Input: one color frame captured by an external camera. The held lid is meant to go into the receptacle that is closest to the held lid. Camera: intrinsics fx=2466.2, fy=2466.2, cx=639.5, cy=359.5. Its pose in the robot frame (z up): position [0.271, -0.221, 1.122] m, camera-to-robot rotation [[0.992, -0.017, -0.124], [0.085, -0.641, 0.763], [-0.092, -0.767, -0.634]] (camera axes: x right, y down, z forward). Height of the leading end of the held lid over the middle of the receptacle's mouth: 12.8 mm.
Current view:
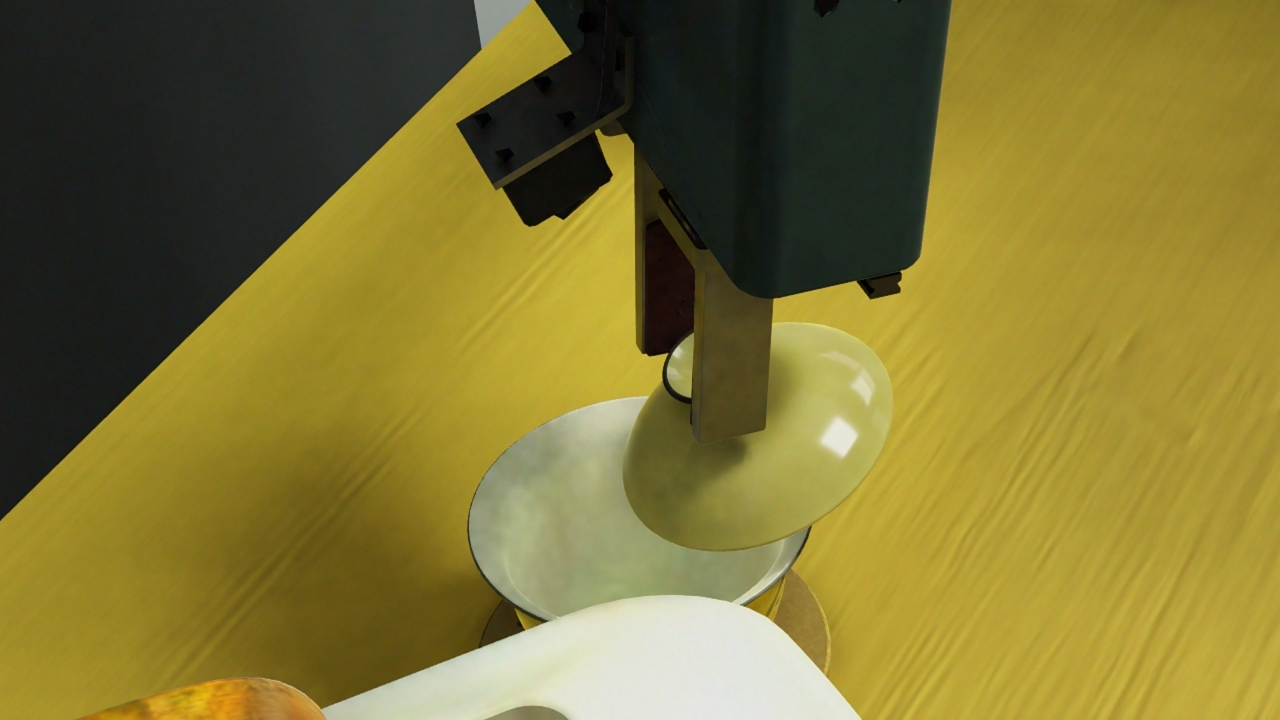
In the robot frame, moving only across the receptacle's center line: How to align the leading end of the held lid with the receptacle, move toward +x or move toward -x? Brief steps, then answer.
Move to the right ≈ -32.1 mm, along [0.99, 0.14, 0.00]
Move away from the viewer ≈ -9.2 mm, along [-0.14, 0.99, 0.00]
x: -32.1 × 0.99 + -9.2 × -0.14 = -30.5 mm
Answer: -x
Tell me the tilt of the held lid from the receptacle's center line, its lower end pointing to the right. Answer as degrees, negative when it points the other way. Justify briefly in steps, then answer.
Lower end at (757, 436)
10 mm back along its center line: (743, 412)
If it were straight, that would be at (754, 407)
The difference has a component of 12.0 px to the left
At about 3.91 px/mm, that's 12.0 / 3.91 = 3.1 mm
Its rear end leans asin(3.1 / 10) = 18° that way, so its lower end points to the right
Answer: 18
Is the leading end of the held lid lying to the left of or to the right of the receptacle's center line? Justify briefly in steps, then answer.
Lower end at (757, 436), receptacle at (640, 509)
Gap along the axis ≈ 12.8 mm
Pushed straight in, it lands at (760, 472)
Its miss has a component of 123.2 px to the right
Scale that way ≈ 3.84 px/mm
Offset = 123.2 / 3.84 = 32.1 mm
Answer: right
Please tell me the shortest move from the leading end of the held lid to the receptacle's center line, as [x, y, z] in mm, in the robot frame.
[-30.5, -13.5, 0.0]
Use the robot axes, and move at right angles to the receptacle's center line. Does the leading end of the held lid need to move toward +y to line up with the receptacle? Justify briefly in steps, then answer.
Move to the right ≈ -32.1 mm, along [0.99, 0.14, 0.00]
Move away from the viewer ≈ -9.2 mm, along [-0.14, 0.99, 0.00]
y: -32.1 × 0.14 + -9.2 × 0.99 = -13.6 mm
Answer: no
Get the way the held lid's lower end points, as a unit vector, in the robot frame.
[0.29, 0.13, -0.95]
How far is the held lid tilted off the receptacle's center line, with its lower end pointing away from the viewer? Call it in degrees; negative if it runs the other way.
5
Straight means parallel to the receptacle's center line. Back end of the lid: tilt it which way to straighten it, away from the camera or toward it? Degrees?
Away from the camera, 5°
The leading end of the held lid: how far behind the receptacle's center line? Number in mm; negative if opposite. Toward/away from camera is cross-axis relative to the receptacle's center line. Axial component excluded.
9.2
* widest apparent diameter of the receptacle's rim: 333 px
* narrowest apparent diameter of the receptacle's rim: 225 px
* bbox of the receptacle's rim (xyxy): [474, 400, 804, 629]
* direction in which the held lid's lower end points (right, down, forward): [0.39, 0.64, 0.66]
